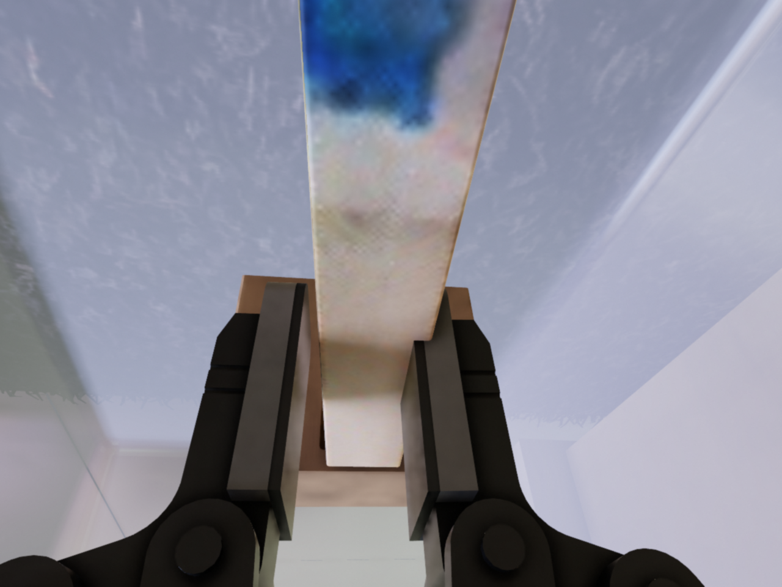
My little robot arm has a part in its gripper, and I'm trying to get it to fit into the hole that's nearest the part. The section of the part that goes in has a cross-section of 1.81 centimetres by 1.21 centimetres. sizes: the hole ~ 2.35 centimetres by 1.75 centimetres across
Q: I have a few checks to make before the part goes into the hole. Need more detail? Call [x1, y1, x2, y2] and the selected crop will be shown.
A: [220, 260, 520, 560]
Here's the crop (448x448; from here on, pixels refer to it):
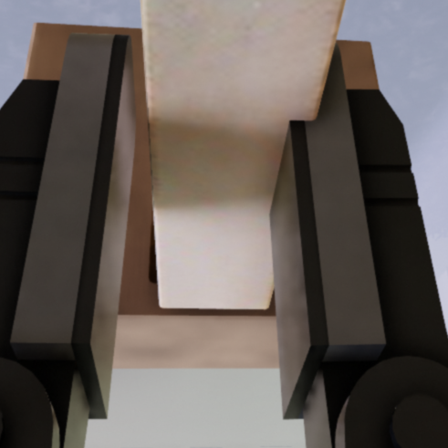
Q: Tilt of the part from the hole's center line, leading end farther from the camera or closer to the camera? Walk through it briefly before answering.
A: Leading end at (214, 274)
50 mm back along its center line: (231, 105)
If it were straight, that would be at (255, 98)
The difference has a component of 11.7 px closer to the camera
At about 6.8 px/mm, that's 11.7 / 6.8 = 1.7 mm
Its rear end leans asin(1.7 / 50) = 2° that way, so its leading end points farther from the camera
So: Farther
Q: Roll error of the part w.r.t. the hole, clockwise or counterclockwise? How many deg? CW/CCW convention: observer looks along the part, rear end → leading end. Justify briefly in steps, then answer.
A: Across its leading end, its midline runs from (160, 273) to (268, 275)
Matched to the hole, that would run from (160, 275) to (268, 274)
So it's rolled about 2° clockwise
So: Clockwise, 2°
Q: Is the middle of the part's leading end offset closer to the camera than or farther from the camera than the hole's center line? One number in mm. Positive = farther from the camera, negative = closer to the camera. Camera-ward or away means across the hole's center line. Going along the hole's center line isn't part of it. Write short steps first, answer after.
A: Leading end at (214, 274), hole at (217, 236)
Gap along the axis ≈ 2.0 mm
Pushed straight in, it lands at (213, 279)
Its miss has a component of 43.0 px closer to the camera
Scale that way ≈ 5.4 px/mm
Offset = 43.0 / 5.4 = 8.0 mm
So: -8.0
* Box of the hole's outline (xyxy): [148, 190, 286, 285]
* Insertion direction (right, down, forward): [-0.14, 0.64, 0.76]
